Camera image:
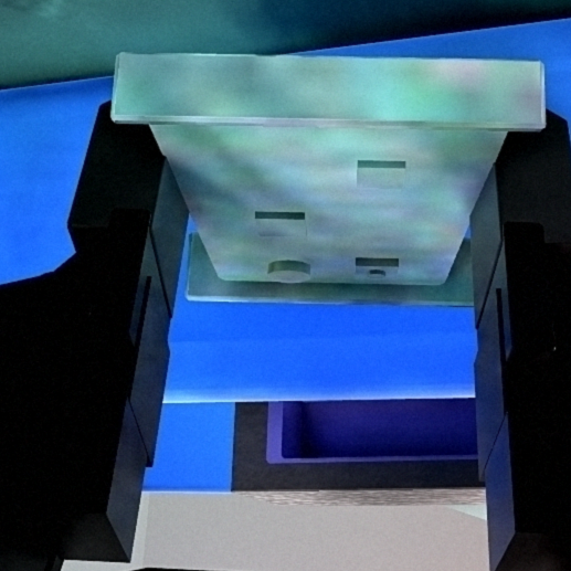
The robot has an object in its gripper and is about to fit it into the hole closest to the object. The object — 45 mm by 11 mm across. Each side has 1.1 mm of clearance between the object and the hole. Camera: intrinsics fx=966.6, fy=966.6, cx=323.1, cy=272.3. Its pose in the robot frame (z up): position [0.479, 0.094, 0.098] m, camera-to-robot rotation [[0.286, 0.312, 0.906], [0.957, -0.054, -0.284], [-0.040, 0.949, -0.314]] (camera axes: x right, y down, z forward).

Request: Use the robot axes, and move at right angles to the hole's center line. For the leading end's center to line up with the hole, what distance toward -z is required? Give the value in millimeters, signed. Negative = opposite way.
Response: -16.5
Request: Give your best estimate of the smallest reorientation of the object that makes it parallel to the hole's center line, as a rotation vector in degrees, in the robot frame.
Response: [0, -3, 16]
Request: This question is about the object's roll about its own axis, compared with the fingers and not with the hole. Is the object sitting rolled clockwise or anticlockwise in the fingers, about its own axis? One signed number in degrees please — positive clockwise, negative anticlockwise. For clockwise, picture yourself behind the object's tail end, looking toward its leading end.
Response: -1
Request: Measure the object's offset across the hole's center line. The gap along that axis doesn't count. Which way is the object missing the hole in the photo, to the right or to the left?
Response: It's missing it to the left.
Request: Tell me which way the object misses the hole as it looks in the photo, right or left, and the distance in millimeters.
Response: Left, 1.8 millimeters
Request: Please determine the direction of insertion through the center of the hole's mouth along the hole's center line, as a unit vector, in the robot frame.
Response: [1.00, 0.00, 0.00]
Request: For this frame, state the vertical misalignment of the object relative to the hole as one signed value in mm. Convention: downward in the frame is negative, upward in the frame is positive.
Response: +16.6 mm
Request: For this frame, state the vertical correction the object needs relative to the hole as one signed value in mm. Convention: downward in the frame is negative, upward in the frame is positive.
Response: -16.6 mm
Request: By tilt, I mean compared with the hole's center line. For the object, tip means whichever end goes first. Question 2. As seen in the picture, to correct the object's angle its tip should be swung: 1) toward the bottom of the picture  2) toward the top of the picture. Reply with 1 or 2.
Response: 1
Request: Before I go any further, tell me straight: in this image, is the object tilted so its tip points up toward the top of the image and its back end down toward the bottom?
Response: Yes
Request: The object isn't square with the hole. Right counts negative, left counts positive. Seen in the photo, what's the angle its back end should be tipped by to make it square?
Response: 16°
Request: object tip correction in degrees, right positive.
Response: 16
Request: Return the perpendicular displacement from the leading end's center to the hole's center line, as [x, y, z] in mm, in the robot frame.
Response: [0.0, 2.5, 16.5]
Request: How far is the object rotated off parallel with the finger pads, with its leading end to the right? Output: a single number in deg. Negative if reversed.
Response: 0
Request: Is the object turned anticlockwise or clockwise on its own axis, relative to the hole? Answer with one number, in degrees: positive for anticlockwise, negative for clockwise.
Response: -1
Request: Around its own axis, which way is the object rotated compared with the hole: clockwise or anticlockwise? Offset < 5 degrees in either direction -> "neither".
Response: neither
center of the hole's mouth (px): (401, 420)
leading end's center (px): (332, 270)
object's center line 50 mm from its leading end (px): (329, 144)
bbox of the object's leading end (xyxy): [185, 233, 477, 308]
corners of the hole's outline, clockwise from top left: (283, 391), (527, 380), (531, 453), (281, 458)
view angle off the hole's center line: 16 degrees
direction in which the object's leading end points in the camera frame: [0.01, 0.27, 0.96]
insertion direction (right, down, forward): [0.29, 0.31, 0.91]
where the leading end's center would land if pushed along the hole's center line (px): (389, 335)
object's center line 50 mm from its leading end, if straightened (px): (204, 126)
